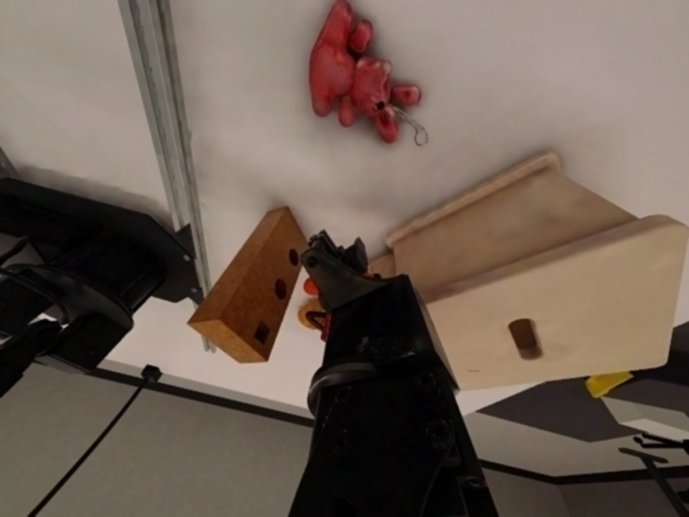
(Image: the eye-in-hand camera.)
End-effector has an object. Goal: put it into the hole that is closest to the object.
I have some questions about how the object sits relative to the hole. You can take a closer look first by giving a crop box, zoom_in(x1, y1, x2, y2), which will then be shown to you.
zoom_in(220, 250, 330, 360)
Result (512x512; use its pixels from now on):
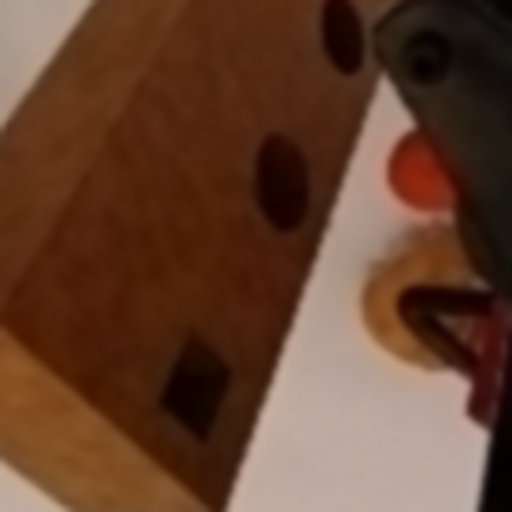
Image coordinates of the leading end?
(392, 182)
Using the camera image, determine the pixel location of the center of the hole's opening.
(282, 182)
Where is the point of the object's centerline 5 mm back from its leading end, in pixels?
(415, 174)
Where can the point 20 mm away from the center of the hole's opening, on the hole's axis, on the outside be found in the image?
(373, 167)
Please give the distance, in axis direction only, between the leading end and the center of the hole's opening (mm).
24.7
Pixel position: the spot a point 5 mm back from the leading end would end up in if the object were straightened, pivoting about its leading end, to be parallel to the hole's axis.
(416, 179)
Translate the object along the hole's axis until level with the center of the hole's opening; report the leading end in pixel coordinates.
(277, 200)
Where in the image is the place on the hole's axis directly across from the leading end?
(395, 163)
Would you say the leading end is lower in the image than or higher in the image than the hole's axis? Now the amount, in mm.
3.4 mm lower
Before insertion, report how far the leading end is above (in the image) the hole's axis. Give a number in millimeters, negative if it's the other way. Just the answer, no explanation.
-3.4
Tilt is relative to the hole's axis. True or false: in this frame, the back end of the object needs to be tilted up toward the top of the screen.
False
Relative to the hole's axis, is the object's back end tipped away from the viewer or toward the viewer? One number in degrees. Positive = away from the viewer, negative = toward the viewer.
0
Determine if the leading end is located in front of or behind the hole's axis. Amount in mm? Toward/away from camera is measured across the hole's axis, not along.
2.3 mm in front
